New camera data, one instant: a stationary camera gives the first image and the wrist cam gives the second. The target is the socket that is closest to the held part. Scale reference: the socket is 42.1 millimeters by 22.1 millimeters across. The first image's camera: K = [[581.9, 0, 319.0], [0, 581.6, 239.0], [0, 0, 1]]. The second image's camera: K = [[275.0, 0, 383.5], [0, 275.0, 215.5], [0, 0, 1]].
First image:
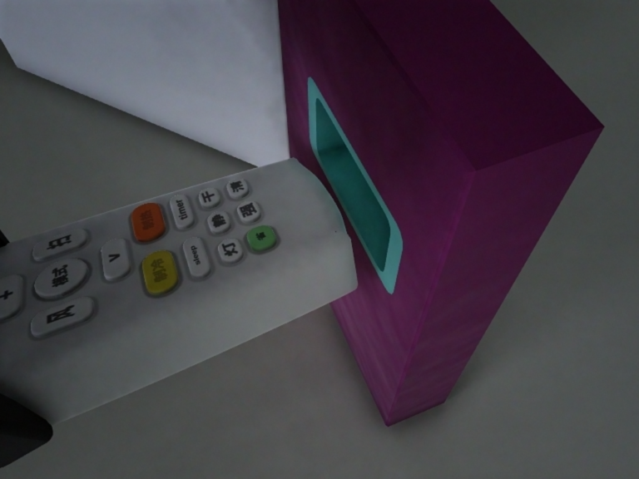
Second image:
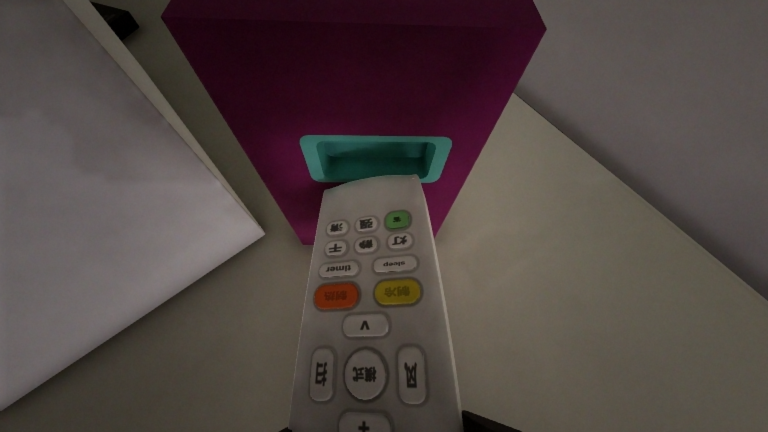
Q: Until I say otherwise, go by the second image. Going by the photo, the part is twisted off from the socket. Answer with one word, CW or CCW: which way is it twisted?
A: CCW
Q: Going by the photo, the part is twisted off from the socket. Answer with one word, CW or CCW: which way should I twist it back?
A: CW
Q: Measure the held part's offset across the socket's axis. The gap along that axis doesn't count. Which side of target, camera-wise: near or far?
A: Far.
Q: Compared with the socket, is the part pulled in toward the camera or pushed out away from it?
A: Pushed out
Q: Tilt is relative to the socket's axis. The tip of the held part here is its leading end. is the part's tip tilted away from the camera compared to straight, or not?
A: no
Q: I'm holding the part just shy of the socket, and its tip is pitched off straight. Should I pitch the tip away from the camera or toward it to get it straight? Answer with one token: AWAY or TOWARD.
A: AWAY
